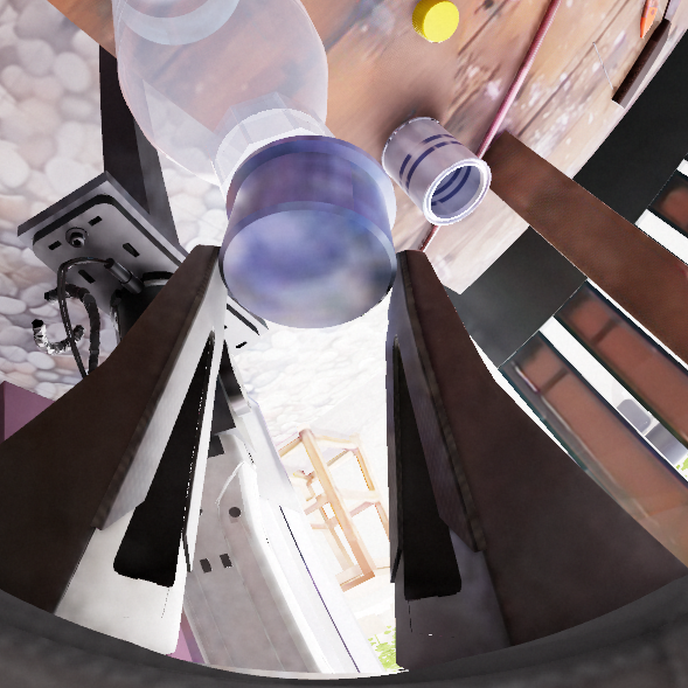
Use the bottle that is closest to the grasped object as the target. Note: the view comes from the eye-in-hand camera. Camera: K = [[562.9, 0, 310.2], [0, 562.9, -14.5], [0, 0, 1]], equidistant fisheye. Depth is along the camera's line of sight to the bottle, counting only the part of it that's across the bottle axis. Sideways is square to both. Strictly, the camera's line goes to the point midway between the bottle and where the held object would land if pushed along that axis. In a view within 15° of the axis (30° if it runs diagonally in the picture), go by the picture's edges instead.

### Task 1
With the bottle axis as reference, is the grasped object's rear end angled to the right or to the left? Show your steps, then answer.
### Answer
Leading end at (310, 207)
20 mm back along its center line: (306, 275)
If it were straight, that would be at (352, 273)
The difference has a component of 39.4 px to the left
At about 5.93 px/mm, that's 39.4 / 5.93 = 6.6 mm
Its rear end leans asin(6.6 / 20) = 19° that way, so its leading end points to the right
So: Left

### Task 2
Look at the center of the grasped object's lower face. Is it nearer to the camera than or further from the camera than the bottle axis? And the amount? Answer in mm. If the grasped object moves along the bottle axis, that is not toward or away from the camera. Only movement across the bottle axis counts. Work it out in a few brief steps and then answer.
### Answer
Leading end at (310, 207), bottle at (287, 185)
Gap along the axis ≈ 7.3 mm
Pushed straight on, it lands at (298, 186)
Its miss has a component of 6.1 px further from the camera
Scale that way ≈ 3.65 px/mm
Offset = 6.1 / 3.65 = 1.7 mm
So: Further, 1.7 mm

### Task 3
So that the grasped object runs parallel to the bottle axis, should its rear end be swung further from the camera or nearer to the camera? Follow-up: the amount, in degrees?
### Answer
Further, 12 degrees
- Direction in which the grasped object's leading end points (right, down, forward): [0.03, -0.23, 0.97]
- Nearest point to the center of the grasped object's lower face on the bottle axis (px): (299, 206)
